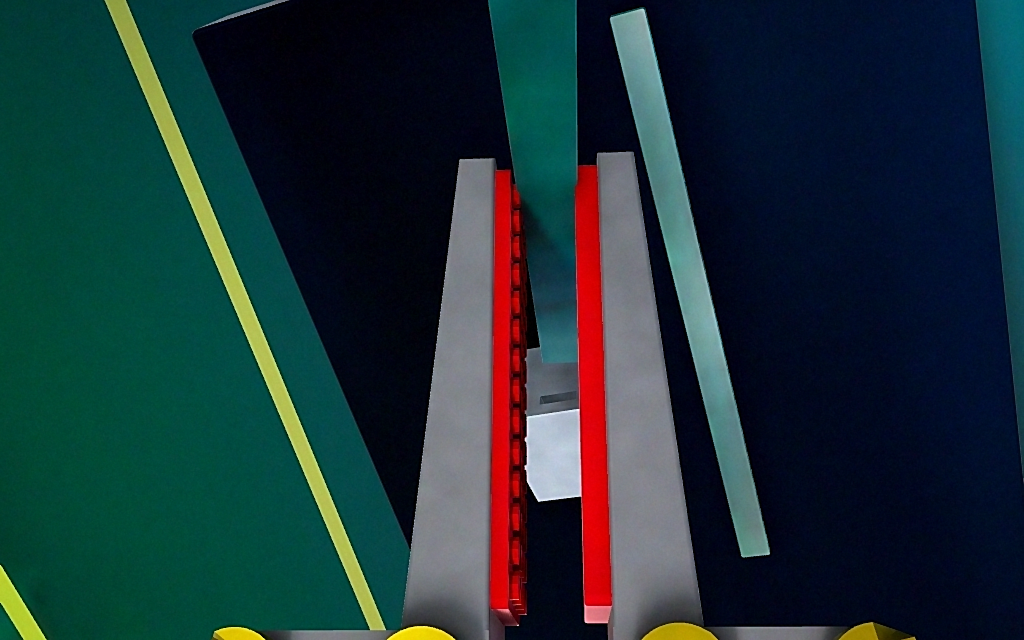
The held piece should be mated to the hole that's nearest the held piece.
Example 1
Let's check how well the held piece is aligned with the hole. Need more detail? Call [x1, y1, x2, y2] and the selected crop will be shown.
[490, 250, 660, 420]
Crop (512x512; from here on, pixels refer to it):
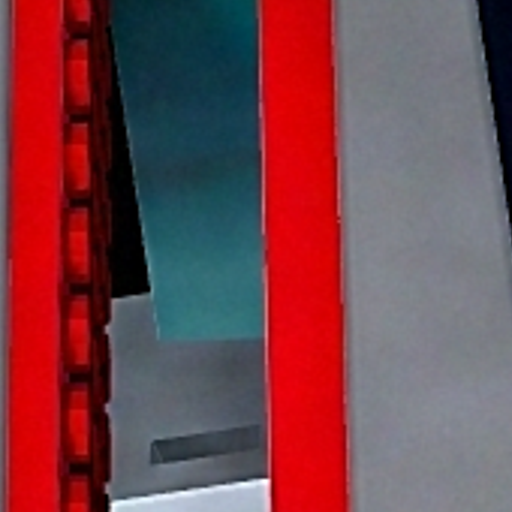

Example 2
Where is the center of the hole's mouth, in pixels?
(204, 445)

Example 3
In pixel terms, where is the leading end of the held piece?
(212, 329)

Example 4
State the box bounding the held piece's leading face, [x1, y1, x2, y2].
[157, 317, 266, 341]

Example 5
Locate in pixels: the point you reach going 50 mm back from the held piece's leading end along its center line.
(195, 117)

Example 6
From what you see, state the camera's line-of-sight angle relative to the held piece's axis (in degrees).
14.2 deg

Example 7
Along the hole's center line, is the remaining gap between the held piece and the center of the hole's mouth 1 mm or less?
no

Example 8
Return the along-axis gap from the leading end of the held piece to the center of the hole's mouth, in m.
0.0127 m

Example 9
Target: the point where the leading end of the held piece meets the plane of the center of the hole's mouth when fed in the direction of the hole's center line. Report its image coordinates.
(261, 437)

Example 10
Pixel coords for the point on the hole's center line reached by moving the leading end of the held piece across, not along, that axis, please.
(153, 337)

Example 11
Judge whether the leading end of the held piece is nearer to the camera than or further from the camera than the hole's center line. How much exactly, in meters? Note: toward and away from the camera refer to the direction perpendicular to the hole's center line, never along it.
nearer, 0.0019 m

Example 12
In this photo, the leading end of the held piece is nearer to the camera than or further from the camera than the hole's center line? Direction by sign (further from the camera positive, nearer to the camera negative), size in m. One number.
-0.0019

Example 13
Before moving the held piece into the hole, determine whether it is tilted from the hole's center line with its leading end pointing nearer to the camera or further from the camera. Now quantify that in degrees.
further, 32.6 deg

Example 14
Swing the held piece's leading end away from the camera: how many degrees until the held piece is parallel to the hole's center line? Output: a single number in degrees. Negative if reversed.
-32.6

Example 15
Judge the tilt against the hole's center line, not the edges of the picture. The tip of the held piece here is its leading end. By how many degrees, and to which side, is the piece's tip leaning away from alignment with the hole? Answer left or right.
4.4 degrees, left
